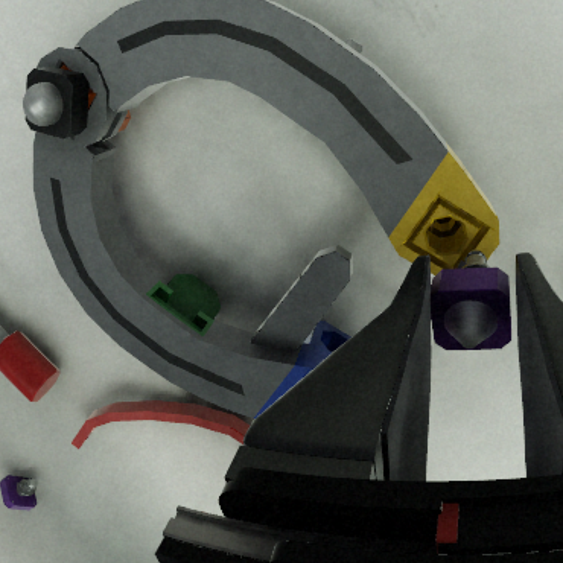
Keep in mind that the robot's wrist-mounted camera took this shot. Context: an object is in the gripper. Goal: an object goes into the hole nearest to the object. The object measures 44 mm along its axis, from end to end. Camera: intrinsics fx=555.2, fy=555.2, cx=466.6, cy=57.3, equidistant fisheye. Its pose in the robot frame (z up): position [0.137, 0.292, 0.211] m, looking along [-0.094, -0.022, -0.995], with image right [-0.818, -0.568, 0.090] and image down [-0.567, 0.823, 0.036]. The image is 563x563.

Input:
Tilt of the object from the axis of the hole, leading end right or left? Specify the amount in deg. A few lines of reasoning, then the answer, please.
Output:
Leading end at (475, 256)
30 mm back along its center line: (471, 312)
If it were straight, that would be at (487, 297)
The difference has a component of 18.7 px left
At about 3.73 px/mm, that's 18.7 / 3.73 = 5.0 mm
Its rear end leans asin(5.0 / 30) = 10° that way, so its leading end points right
So: 10 degrees right

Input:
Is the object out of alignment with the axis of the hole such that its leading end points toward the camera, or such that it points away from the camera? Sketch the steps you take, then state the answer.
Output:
Leading end at (475, 256)
30 mm back along its center line: (471, 312)
If it were straight, that would be at (487, 297)
The difference has a component of 12.2 px away from the camera
At about 3.18 px/mm, that's 12.2 / 3.18 = 3.8 mm
Its rear end leans asin(3.8 / 30) = 7° that way, so its leading end points toward the camera
So: toward

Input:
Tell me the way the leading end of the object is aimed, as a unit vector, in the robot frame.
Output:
[-0.02, -0.21, -0.98]

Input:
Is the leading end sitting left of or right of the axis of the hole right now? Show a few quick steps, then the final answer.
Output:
Leading end at (475, 256), hole at (445, 236)
Gap along the axis ≈ 2.2 mm
Pushed straight in, it lands at (474, 253)
Its miss has a component of 24.6 px right
Scale that way ≈ 3.14 px/mm
Offset = 24.6 / 3.14 = 7.8 mm
So: right

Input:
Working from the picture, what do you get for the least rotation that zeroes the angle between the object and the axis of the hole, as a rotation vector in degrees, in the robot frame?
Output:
[12, -1, 0]

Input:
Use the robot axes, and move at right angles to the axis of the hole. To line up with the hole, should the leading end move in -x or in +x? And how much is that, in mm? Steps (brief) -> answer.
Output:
Move right ≈ -7.8 mm, along [-0.70, -0.72, 0.00]
Move away from the camera ≈ -8.0 mm, along [-0.72, 0.70, 0.00]
x: -7.8 × -0.7 + -8.0 × -0.72 = 11.2 mm
So: 11.2 mm +x

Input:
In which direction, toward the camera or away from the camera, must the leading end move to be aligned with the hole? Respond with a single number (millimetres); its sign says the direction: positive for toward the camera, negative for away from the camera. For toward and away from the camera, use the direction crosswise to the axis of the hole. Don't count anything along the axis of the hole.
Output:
8.0

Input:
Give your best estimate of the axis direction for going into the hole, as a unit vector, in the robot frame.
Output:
[0.00, 0.00, -1.00]
